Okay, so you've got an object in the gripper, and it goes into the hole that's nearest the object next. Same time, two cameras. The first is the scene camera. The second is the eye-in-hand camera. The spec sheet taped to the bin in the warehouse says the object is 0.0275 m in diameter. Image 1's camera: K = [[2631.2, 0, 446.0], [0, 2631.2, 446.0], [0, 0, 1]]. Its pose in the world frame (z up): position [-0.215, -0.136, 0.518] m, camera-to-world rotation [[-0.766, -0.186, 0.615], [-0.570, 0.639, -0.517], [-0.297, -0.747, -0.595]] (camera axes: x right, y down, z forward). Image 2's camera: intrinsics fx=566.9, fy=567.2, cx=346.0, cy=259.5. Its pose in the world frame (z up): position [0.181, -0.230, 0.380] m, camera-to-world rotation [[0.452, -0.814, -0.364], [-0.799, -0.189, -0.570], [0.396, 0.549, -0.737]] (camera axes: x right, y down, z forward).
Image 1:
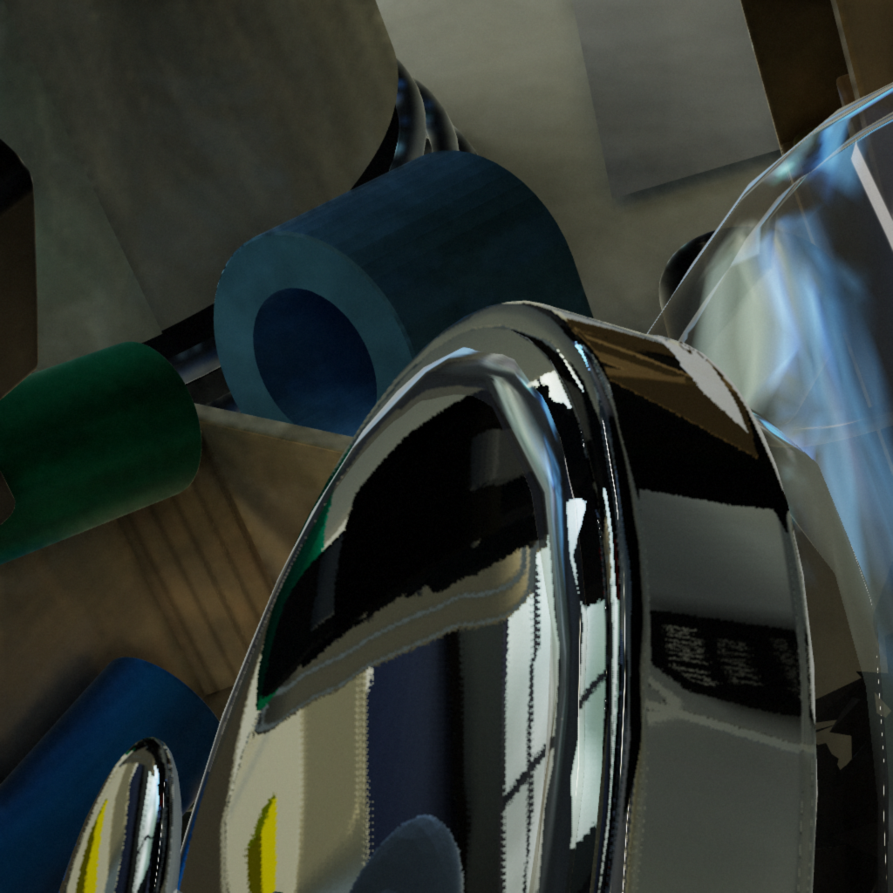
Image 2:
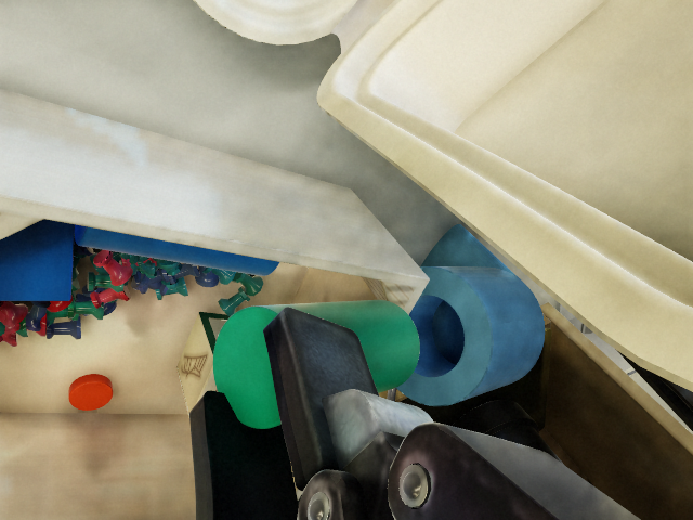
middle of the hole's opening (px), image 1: (314, 365)
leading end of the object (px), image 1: (151, 417)
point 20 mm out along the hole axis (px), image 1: (237, 407)
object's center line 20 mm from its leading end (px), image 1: (57, 452)
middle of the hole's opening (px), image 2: (427, 336)
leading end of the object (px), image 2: (380, 344)
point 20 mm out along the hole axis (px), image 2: (395, 341)
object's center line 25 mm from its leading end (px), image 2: (334, 352)
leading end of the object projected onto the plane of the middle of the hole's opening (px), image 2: (441, 334)
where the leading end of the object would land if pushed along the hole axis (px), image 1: (294, 341)

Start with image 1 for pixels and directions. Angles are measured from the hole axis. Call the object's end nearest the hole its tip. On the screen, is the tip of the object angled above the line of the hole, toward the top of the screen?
No

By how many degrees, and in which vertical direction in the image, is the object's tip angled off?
6° down

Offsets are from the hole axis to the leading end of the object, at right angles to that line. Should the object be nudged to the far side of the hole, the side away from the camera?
No

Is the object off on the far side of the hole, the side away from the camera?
Yes

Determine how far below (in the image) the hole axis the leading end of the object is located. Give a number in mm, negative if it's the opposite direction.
-6

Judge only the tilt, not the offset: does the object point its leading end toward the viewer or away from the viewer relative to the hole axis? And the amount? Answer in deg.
2 degrees toward

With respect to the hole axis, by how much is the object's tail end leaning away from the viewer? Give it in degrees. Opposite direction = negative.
2

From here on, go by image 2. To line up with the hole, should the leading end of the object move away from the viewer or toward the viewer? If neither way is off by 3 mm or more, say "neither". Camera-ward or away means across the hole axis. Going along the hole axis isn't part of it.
away
